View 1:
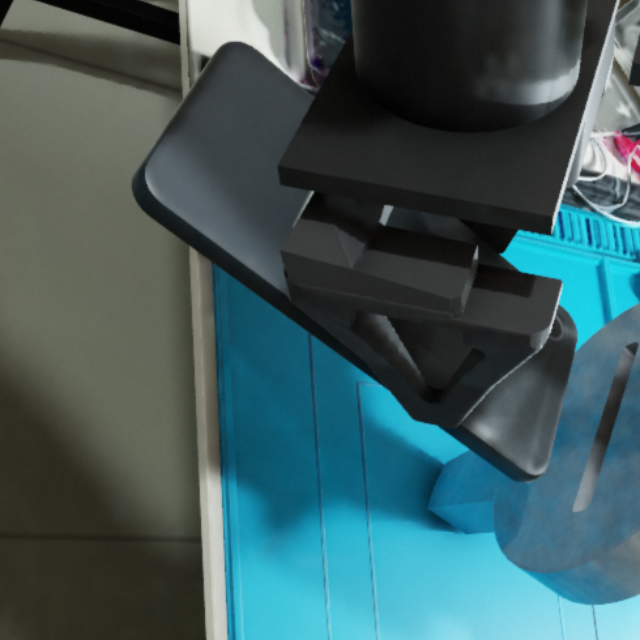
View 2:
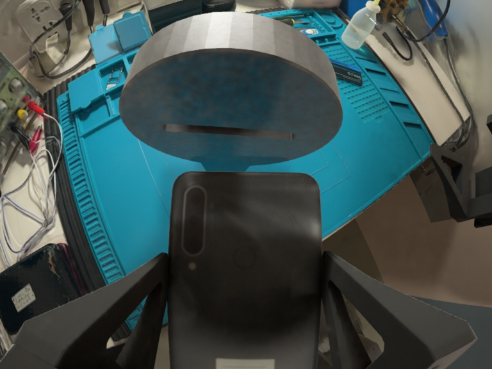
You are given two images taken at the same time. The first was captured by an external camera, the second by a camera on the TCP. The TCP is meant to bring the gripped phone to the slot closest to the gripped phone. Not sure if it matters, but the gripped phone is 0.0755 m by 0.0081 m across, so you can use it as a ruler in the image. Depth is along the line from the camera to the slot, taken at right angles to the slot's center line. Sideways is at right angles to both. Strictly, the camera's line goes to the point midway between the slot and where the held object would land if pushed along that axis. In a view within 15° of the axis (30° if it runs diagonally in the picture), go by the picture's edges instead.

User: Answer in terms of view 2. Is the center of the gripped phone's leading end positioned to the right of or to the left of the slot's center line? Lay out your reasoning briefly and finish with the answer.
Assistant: Leading end at [246, 172], slot at [229, 131]
Gap along the axis ≈ 24.7 mm
Pushed straight in, it lands at [247, 129]
Its miss has a component of 18.2 px to the right
Scale that way ≈ 1.81 px/mm
Offset = 18.2 / 1.81 = 10.1 mm
=> right
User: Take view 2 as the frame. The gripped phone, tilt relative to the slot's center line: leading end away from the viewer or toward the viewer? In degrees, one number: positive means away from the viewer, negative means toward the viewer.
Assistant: +1
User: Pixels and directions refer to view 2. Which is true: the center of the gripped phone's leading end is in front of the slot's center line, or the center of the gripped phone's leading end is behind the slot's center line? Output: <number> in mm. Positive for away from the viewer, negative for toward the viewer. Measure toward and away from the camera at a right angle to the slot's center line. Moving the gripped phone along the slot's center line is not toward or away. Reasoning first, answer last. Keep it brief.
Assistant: View 2: leading end at [246, 172], slot at [229, 131]
View 1: leading end at [558, 404], slot at [607, 422]
Let g be the gap along the axis, d the offset away from view 2's camera, and s the offset to the right in view 2
s ≈ 10.0 mm
In view 2 it looks 20.5 mm out along the axis: 0.89 g + 0.46 d - 0.02 s = 20.5
In view 1 it looks 5.4 mm across the axis (down is positive): 0.68 d + 0.73 s = 5.4
Solving: g = 24.7 mm, d = -2.8 mm
=> -2.8
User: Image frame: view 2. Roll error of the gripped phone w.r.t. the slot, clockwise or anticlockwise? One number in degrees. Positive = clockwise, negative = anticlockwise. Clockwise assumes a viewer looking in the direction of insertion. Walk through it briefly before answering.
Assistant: Across its leading end, its midline runs from [183, 172] to [309, 173]
Matched to the slot, that would run from [181, 169] to [307, 176]
So it's rolled about 7° anticlockwise
=> -7
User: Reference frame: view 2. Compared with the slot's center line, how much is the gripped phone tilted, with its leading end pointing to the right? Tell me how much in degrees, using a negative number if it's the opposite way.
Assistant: -1
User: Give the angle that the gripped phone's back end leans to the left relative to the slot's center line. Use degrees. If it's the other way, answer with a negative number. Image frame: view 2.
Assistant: -1
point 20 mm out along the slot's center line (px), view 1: [568, 392]
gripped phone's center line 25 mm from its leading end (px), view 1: [507, 363]
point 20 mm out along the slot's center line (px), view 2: [227, 164]
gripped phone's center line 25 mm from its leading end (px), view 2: [245, 221]
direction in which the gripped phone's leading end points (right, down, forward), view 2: [0.02, -0.96, 0.26]
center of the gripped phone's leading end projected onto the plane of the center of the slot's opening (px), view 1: [607, 442]
